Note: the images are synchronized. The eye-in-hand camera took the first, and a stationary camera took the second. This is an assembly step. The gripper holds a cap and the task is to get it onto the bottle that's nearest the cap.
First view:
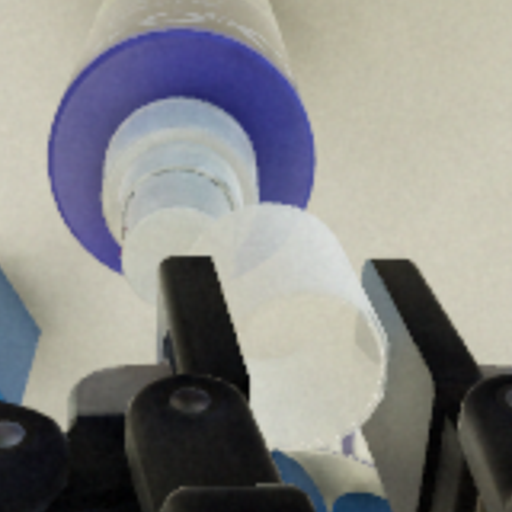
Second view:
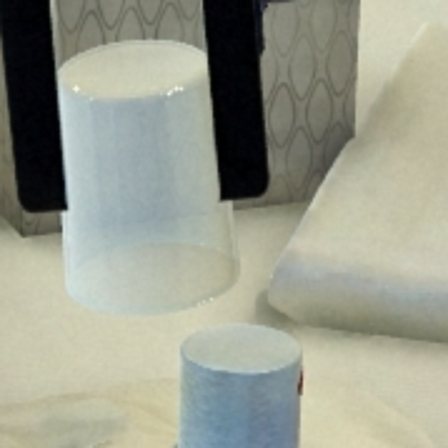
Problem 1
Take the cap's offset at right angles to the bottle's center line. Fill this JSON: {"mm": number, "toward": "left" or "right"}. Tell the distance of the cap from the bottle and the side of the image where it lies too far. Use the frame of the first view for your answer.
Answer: {"mm": 12.7, "toward": "right"}
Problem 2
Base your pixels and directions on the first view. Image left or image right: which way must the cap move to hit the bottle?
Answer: Image left
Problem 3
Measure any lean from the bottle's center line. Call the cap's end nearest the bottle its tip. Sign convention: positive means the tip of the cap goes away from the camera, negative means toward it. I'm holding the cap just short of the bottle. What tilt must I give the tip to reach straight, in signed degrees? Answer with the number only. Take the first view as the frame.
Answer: -2
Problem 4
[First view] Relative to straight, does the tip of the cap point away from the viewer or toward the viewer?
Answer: away
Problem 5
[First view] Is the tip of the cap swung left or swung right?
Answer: It's swung left.
